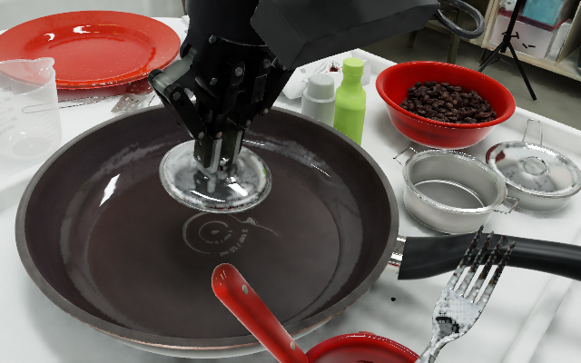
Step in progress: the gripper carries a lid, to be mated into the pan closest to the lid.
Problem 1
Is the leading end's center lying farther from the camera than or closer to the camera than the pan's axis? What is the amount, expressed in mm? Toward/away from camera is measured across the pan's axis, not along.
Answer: farther, 4.6 mm
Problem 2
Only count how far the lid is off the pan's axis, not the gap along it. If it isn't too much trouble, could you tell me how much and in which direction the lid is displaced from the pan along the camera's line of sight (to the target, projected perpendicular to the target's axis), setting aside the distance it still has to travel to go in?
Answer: 4.6 mm away from the camera
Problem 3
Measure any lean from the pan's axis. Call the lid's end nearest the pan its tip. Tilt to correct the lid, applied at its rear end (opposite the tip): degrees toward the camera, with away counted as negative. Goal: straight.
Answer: -4°
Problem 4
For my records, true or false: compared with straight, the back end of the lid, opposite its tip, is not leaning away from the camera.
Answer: True
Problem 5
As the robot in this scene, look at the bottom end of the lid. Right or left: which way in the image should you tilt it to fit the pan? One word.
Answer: right
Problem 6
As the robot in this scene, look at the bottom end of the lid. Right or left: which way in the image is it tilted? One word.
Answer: left
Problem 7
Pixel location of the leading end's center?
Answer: (216, 175)
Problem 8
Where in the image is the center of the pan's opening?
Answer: (216, 190)
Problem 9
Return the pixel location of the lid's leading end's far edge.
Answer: (216, 140)
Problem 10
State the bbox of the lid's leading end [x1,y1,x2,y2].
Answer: [158, 140, 271, 215]
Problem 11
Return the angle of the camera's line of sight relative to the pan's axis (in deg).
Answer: 51°
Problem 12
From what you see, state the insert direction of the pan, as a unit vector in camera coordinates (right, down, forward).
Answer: [-0.06, 0.79, 0.61]
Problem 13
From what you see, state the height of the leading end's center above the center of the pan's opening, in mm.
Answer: 12.9 mm
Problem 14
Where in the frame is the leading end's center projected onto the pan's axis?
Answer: (216, 178)
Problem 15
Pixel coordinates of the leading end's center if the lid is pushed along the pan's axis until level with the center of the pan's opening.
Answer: (216, 186)
